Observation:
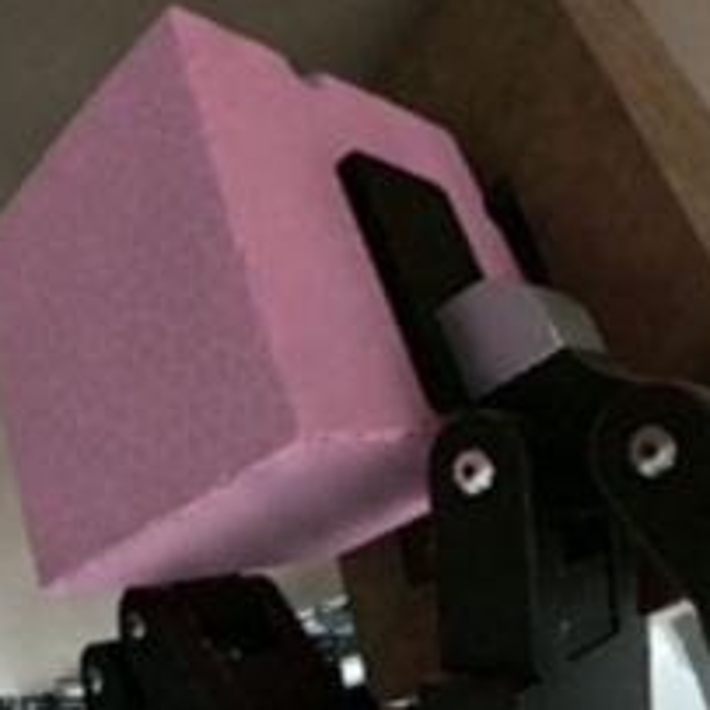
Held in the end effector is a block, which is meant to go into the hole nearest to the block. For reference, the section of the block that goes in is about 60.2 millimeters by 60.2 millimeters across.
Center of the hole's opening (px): [458, 392]
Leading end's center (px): [392, 350]
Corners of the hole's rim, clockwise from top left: [505, 168], [627, 470], [411, 591], [349, 338]
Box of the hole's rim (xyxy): [349, 168, 627, 591]
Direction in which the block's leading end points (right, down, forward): [0.58, 0.18, 0.79]
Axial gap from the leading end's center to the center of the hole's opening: 13.4 mm
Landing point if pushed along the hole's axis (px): [449, 356]
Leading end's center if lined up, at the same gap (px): [399, 388]
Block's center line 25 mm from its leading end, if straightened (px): [268, 337]
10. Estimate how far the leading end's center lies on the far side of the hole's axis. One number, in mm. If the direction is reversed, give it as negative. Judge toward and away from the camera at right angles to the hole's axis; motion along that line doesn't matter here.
3.4
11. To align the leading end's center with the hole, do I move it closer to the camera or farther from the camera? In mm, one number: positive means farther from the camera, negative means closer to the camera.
-3.4
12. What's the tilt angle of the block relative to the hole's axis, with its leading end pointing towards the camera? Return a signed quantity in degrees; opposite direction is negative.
-19
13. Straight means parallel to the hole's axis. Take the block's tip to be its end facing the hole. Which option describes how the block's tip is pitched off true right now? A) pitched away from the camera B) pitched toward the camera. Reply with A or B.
A
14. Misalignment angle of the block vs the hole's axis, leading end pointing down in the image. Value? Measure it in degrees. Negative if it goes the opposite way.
-1
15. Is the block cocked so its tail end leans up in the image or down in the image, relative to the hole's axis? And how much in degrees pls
1° down
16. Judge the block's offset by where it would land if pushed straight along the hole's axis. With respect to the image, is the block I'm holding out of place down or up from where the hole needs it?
up
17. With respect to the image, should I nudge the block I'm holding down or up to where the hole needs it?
down
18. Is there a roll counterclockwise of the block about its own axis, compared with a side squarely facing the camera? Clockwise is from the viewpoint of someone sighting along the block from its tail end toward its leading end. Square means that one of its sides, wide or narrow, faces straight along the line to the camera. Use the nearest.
Yes
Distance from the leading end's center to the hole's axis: 7.6 mm
